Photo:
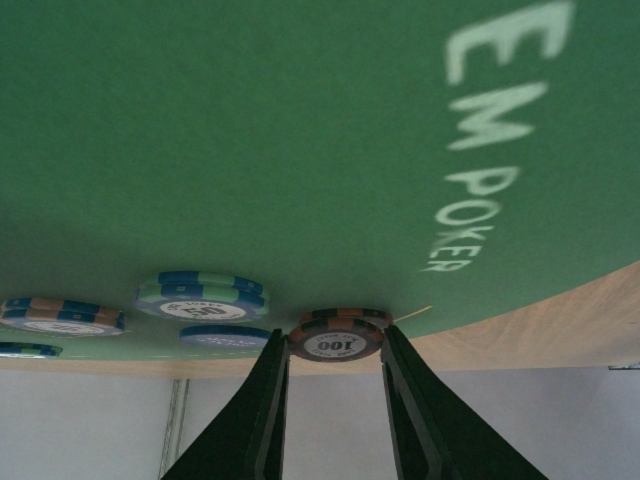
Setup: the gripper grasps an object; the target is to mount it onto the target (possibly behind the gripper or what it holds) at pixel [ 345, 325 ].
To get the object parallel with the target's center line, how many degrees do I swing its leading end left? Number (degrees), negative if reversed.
-2

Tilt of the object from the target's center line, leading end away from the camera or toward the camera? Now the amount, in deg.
15 deg away

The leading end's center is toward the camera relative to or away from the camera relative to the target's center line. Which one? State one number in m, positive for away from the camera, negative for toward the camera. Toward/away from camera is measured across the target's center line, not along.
-0.0005

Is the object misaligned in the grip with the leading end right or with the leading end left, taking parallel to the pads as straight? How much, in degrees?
Can't tell exactly from this view: somewhere between 7 deg left and 23 deg right. I'd look again from closer, or from another side.

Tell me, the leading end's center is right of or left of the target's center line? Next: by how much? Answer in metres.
0.0047 m left

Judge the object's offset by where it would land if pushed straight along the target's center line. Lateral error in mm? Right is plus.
-4.7 mm

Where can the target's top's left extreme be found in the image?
(298, 326)

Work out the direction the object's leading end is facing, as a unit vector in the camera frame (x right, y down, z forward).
[-0.02, -0.77, 0.64]

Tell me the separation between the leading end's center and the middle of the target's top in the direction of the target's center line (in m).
0.0052

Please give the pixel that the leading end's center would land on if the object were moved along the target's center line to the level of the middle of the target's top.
(334, 325)
